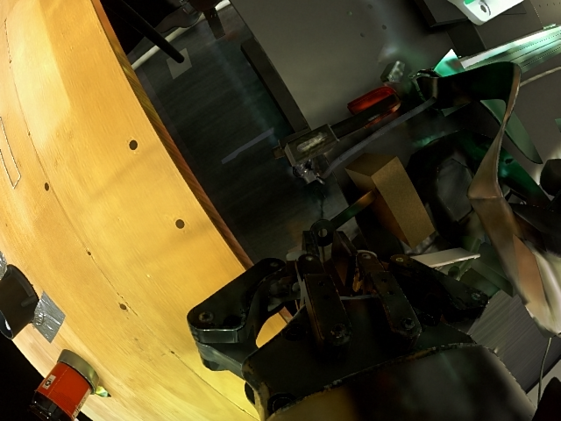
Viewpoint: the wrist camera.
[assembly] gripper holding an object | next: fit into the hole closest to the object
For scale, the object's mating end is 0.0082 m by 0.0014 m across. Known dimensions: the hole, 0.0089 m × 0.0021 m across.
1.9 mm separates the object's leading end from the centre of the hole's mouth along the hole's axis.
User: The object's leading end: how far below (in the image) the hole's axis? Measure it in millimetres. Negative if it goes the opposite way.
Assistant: 0
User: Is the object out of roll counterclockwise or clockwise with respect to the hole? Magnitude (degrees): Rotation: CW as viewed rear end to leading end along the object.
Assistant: Hard to tell from this view: probably between 5° clockwise and 35° counterclockwise. I'd look again from closer, or from another side.
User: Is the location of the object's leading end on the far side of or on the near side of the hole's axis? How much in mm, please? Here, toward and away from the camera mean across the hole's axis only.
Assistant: Hard to tell from this view: somewhere between 1 mm to the near side and 12 mm to the far side. I'd look again from closer, or from another side.
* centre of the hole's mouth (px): (377, 190)
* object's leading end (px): (374, 193)
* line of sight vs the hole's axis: 77°
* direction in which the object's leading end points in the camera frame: [0.79, -0.60, -0.14]
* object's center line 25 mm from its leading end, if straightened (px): (346, 215)
